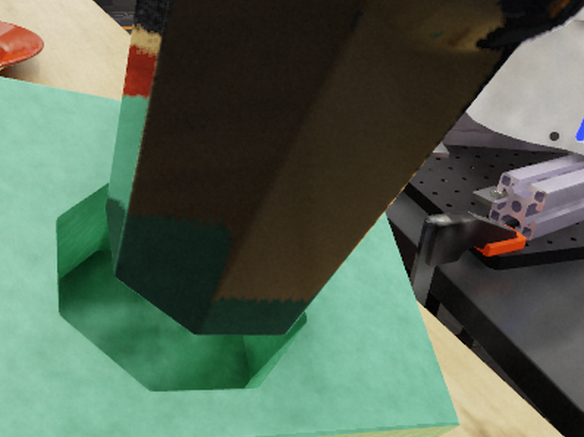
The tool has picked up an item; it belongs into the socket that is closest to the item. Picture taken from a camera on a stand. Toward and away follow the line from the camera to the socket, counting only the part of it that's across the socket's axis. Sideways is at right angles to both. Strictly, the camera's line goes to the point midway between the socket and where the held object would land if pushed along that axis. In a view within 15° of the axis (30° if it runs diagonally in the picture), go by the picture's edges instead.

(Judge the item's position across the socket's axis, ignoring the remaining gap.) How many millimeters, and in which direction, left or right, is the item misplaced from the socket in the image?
3 mm, right
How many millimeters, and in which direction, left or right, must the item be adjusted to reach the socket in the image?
3 mm, left
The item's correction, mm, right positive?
-3 mm
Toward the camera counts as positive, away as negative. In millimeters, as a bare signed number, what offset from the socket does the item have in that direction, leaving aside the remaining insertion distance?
-6
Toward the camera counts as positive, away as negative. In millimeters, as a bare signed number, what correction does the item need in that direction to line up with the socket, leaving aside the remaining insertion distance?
6
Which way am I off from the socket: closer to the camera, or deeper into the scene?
Deeper into the scene.
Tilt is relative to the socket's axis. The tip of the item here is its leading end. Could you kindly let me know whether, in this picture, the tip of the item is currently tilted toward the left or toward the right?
The tip is tilted toward the right.
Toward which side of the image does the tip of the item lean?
Right
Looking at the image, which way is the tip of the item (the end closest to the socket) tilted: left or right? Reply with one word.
right
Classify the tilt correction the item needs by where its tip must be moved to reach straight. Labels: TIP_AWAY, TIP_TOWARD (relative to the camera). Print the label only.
TIP_AWAY
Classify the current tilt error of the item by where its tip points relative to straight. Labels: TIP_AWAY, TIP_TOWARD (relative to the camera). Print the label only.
TIP_TOWARD
